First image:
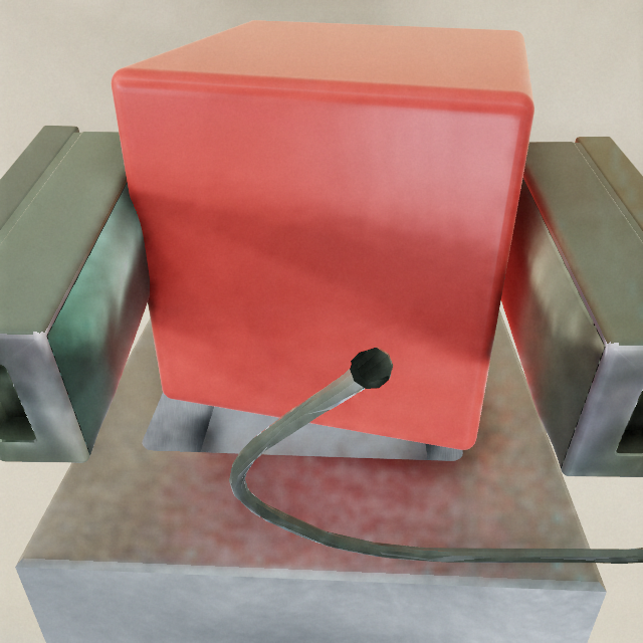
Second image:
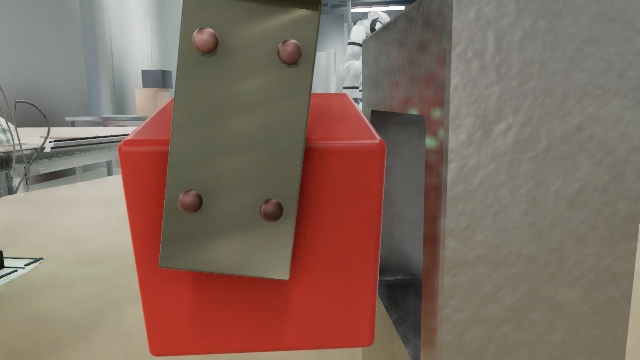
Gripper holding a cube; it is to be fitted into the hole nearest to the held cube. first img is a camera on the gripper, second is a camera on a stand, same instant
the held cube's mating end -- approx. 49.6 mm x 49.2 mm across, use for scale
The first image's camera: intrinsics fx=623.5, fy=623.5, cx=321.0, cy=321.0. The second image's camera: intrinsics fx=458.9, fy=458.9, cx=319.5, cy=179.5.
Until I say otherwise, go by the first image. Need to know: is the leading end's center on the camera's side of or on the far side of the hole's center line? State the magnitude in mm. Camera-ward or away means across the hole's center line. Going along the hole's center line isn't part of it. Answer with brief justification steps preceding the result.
The first image: leading end at (343, 340), hole at (310, 360)
The second image: leading end at (361, 205), hole at (390, 218)
Let g be the gap along the axis, d the offset away from the first image's camera, and s the offset to the right in the first image
s ≈ 6.2 mm
In the first image it looks 3.5 mm out along the axis: 0.81 g + 0.58 d - 0.02 s = 3.5
In the second image it looks -3.5 mm across the axis (down is positive): 0.98 d - 0.22 s = -3.5
Solving: g = 6.0 mm, d = -2.2 mm
Final answer: 2.2 mm to the camera's side
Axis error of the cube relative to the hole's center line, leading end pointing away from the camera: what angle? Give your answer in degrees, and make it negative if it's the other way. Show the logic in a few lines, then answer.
Leading end at (343, 340)
50 mm back along its center line: (350, 46)
If it were straight, that would be at (349, 45)
The difference has a component of 0.3 px towards the camera
At about 1.1 px/mm, that's 0.3 / 1.1 = 0.3 mm
Its tail end leans asin(0.3 / 50) = 0° that way
Final answer: 0
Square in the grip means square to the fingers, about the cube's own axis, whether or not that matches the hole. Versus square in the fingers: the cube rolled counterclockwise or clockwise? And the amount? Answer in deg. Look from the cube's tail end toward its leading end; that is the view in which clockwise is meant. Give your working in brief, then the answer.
Across its leading end, its midline runs from (218, 323) to (480, 360)
Square in the fingers, that would run from (210, 339) to (477, 342)
So it's rolled about 13° clockwise
Final answer: 13° clockwise
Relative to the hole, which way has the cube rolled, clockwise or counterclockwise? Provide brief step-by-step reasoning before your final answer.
Across its leading end, its midline runs from (218, 323) to (480, 360)
Matched to the hole, that would run from (210, 337) to (478, 344)
So it's rolled about 11° clockwise
Final answer: Clockwise
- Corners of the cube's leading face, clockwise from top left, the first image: (260, 266), (484, 293), (473, 457), (159, 402)
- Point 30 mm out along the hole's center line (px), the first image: (307, 213)
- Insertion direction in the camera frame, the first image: [0.00, 0.85, 0.53]
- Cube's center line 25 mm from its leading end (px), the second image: (263, 208)
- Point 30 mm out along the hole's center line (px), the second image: (267, 222)
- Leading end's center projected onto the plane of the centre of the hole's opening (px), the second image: (384, 205)
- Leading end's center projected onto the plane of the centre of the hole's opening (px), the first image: (342, 367)
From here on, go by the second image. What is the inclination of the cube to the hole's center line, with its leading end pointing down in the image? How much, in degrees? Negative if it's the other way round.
0
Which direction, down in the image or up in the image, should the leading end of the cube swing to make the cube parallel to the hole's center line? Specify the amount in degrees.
0°
